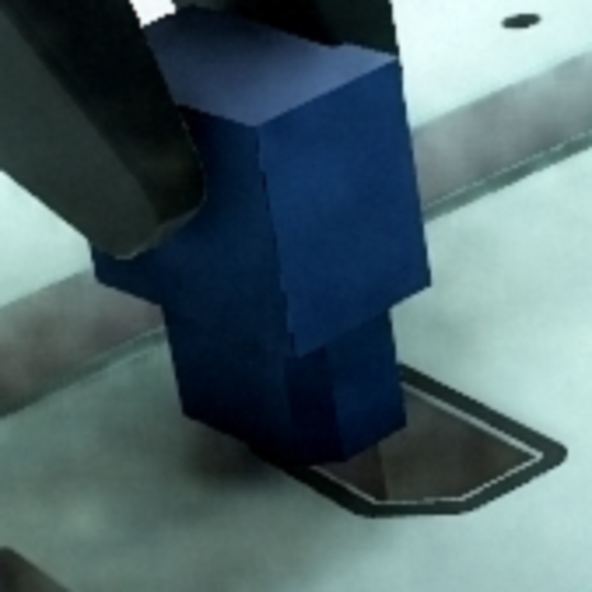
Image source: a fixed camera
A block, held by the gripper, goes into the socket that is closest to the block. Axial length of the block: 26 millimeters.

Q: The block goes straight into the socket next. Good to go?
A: Not yet. Shift the block 6.7 mm to the right and 5.3 mm nearer to the camera. Then push it straight in.
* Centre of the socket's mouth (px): x=388, y=439
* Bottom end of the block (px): x=284, y=415
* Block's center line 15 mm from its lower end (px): x=248, y=218
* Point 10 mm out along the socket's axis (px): x=367, y=307
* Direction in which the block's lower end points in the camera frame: [0.15, 0.88, 0.45]
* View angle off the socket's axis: 60 deg

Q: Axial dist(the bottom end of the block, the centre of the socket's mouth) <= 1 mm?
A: Yes
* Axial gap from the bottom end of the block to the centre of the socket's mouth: 0.2 mm
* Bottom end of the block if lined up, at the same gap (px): x=388, y=437
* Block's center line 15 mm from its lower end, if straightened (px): x=248, y=219
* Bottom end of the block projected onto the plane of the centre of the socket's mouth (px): x=284, y=418
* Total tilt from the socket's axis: 1 deg
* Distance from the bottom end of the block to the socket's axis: 8.5 mm
